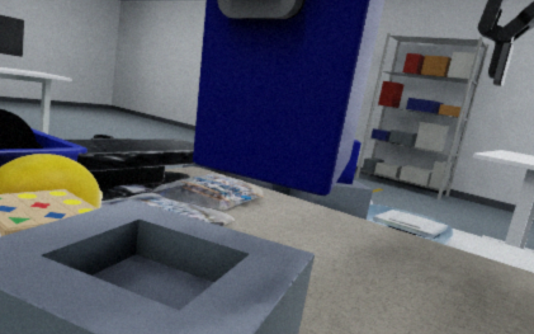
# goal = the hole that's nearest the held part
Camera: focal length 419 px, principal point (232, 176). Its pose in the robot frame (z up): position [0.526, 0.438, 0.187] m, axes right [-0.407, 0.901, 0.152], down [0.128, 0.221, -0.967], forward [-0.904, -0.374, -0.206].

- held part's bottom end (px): (276, 162)
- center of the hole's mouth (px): (154, 254)
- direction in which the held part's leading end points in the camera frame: [-0.11, 0.93, 0.34]
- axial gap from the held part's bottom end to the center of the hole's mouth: 34.7 mm
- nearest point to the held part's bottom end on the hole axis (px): (167, 152)
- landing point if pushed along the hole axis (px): (260, 254)
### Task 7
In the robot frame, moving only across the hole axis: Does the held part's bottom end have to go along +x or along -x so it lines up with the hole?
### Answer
+x
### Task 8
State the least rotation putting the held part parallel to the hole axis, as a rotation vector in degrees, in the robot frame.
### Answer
[1, -8, 0]
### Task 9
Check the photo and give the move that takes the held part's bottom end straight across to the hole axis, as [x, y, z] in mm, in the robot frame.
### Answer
[27.2, -27.6, 0.0]
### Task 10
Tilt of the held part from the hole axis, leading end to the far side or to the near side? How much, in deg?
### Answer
far side, 8°
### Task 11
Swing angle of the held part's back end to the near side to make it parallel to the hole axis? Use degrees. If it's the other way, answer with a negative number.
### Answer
-8
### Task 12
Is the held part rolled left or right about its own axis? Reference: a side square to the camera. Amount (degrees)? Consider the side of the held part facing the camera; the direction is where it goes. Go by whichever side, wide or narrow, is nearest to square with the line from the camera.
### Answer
left, 15°
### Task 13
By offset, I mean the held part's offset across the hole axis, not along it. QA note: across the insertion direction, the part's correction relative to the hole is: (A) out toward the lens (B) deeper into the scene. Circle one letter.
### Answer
A
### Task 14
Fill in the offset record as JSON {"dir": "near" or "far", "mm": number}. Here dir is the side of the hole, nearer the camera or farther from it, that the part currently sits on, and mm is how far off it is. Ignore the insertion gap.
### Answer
{"dir": "far", "mm": 13.7}
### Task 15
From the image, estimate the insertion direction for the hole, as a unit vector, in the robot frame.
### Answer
[0.00, 0.00, -1.00]
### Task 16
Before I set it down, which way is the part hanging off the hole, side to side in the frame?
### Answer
Right
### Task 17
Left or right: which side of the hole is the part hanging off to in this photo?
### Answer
right
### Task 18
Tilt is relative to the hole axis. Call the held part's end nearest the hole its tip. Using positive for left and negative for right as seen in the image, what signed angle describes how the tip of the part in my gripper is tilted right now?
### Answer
-2°
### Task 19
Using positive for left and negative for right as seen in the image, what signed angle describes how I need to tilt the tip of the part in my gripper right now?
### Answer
2°
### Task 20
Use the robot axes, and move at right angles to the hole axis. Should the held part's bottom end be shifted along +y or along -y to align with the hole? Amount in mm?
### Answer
-y, 27.6 mm
